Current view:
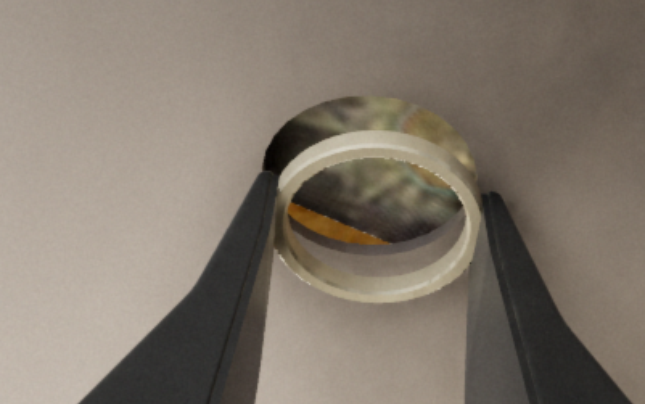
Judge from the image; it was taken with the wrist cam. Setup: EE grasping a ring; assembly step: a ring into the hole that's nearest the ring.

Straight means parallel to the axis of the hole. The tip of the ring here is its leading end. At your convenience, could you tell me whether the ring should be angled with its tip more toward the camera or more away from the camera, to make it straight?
Toward

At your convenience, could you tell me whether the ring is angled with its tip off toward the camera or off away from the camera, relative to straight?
Away

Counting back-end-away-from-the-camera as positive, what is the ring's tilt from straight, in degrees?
-1.7 degrees

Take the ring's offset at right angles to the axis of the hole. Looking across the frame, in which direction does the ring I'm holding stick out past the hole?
To the right.

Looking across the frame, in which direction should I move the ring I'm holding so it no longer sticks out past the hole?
To the left.

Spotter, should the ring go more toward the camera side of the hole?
Yes

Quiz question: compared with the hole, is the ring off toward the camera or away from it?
Away from it
